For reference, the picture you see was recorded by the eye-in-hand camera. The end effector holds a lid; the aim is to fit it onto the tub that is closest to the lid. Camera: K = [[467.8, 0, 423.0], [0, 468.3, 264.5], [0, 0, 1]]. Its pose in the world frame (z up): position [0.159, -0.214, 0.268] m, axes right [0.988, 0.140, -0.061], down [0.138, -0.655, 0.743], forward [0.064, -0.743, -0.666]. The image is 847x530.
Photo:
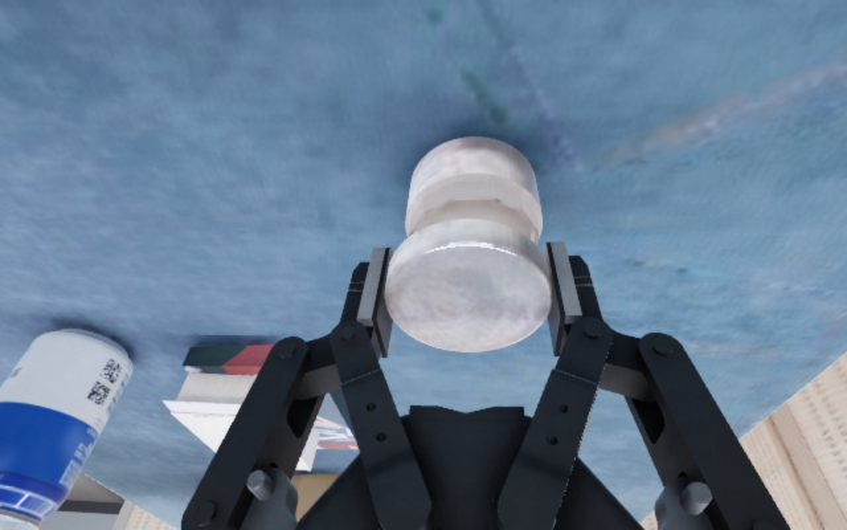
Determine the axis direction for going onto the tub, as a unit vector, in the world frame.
[0.00, 0.00, -1.00]

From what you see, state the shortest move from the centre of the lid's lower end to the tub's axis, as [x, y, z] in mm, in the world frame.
[3.0, -2.6, 0.0]

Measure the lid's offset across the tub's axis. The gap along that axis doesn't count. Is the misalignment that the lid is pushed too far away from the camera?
No

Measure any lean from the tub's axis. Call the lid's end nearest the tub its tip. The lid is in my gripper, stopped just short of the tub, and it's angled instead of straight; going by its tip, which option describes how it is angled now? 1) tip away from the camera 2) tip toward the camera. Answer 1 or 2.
1

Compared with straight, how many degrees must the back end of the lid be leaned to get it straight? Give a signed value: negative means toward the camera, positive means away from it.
+3°

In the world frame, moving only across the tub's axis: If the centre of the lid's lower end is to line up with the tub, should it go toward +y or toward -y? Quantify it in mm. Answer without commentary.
-y, 2.6 mm

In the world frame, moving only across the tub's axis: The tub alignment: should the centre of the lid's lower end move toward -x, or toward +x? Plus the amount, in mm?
+x, 3.0 mm
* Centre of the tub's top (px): (473, 245)
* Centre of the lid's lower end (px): (467, 279)
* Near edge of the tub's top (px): (473, 194)
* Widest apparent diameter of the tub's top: 130 px
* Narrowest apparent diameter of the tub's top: 90 px
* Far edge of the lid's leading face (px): (468, 328)
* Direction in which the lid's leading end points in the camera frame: [0.07, -0.70, 0.71]

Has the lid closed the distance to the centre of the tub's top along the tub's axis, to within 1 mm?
No
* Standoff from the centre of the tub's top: 20.0 mm
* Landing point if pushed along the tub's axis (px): (467, 240)
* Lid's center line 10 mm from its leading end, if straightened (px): (467, 300)
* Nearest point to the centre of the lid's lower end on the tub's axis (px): (473, 284)
